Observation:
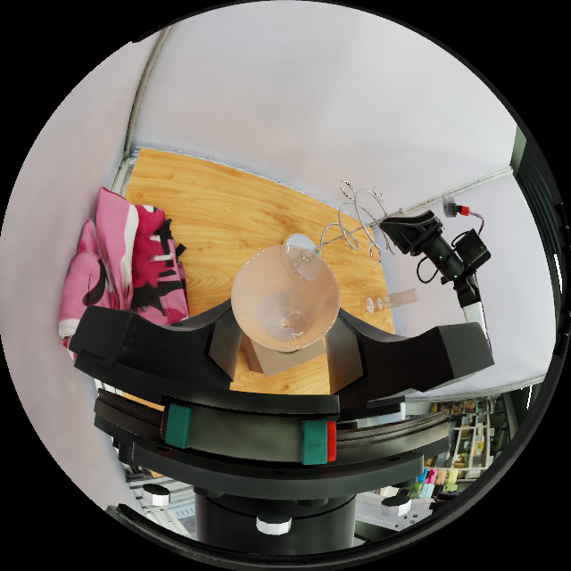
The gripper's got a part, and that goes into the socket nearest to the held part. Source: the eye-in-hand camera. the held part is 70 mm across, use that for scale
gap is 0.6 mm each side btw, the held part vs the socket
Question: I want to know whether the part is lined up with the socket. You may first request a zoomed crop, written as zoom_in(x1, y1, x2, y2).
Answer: zoom_in(230, 280, 340, 390)
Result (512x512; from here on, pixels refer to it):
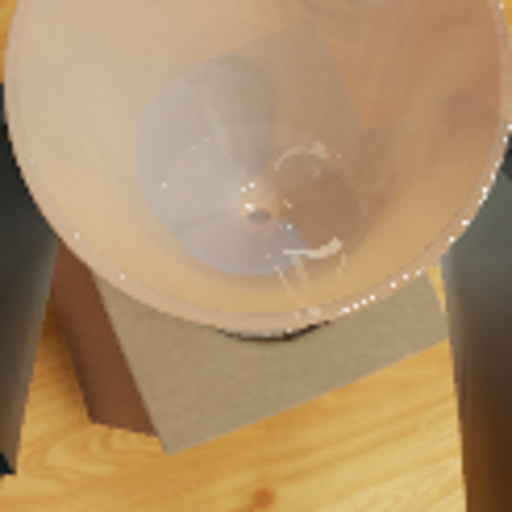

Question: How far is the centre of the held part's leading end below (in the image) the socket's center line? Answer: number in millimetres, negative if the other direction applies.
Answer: -3.1

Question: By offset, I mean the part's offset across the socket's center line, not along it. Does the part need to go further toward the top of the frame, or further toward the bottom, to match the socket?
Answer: Further toward the bottom

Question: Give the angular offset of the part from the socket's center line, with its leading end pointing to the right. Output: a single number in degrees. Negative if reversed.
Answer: 0

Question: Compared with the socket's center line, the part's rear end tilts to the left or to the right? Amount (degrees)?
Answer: 0°
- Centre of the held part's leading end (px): [259, 228]
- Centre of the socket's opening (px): [265, 242]
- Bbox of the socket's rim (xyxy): [164, 143, 366, 343]
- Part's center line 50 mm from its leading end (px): [259, 213]
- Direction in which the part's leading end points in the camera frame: [0.00, 0.30, 0.96]
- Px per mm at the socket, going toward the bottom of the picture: 2.8
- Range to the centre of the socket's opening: 32.8 cm
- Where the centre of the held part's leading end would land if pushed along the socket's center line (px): [259, 234]
